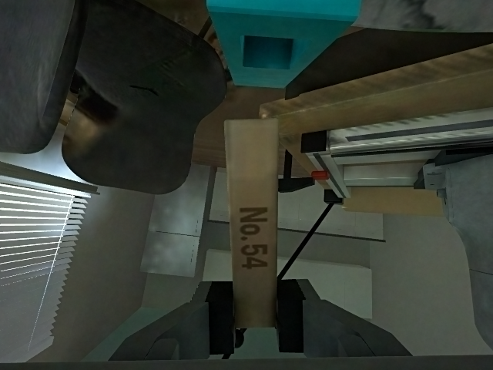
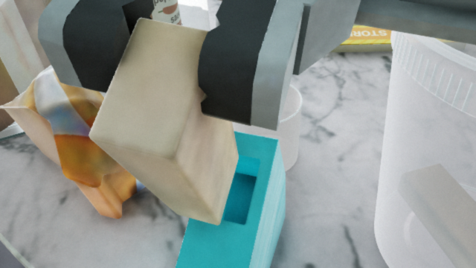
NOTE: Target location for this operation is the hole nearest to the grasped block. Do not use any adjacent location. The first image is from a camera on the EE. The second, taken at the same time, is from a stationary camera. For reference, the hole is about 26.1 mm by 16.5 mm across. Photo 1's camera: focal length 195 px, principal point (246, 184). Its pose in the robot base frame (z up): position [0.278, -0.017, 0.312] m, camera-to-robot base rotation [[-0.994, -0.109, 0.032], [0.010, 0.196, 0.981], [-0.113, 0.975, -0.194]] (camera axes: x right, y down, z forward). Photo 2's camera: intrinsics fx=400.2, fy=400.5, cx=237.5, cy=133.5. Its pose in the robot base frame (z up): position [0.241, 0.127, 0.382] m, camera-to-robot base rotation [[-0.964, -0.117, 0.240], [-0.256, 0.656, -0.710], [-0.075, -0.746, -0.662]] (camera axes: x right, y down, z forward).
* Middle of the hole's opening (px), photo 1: (270, 56)
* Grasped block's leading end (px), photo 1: (250, 121)
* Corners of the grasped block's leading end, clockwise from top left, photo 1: (223, 119), (279, 117), (268, 122), (229, 123)
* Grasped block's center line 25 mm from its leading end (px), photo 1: (251, 192)
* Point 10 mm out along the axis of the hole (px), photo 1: (267, 94)
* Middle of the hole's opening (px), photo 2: (232, 186)
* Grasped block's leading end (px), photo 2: (208, 184)
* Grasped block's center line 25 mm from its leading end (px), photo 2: (197, 163)
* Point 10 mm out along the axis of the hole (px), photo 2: (228, 181)
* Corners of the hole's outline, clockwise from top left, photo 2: (221, 151), (261, 159), (245, 225), (203, 215)
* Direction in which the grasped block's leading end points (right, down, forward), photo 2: [0.06, 0.36, 0.93]
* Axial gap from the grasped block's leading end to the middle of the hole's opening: 18 mm
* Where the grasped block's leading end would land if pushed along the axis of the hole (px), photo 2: (219, 194)
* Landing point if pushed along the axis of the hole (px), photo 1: (254, 59)
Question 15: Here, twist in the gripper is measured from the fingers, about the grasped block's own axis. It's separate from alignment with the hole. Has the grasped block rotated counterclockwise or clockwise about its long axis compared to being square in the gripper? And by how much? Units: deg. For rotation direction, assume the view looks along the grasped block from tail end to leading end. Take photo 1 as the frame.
1° clockwise
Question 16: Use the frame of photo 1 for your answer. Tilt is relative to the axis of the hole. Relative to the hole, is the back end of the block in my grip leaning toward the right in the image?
Yes
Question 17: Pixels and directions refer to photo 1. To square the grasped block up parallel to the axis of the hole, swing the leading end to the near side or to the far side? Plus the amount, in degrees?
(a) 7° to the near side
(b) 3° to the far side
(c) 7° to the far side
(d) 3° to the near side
d
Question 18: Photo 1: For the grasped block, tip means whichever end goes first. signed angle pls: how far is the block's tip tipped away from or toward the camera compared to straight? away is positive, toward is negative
+3°
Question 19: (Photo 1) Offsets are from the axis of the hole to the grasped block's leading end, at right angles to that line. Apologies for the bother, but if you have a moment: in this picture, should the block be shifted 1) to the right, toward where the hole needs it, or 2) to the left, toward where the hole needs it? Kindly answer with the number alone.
1
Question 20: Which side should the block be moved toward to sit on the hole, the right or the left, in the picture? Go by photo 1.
right
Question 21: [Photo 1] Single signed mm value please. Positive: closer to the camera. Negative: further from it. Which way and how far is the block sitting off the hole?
-4
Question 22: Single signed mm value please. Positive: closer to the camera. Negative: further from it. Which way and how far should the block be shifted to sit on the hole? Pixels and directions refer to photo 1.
4
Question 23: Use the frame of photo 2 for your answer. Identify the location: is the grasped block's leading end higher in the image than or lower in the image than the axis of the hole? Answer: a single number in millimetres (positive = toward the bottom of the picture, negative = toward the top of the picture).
3
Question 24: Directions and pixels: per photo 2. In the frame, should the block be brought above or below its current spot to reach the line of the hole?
Above
